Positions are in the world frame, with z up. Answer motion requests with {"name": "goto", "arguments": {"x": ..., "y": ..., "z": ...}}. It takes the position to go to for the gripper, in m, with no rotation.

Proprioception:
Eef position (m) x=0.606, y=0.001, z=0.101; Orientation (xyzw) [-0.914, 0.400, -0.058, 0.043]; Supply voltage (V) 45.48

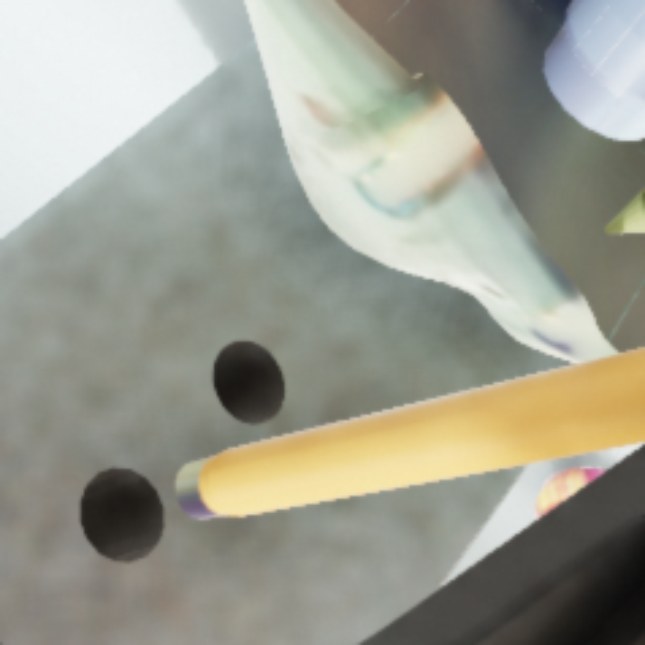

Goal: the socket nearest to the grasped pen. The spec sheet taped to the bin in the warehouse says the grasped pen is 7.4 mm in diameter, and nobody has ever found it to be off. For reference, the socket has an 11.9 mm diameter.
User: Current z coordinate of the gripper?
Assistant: 0.101
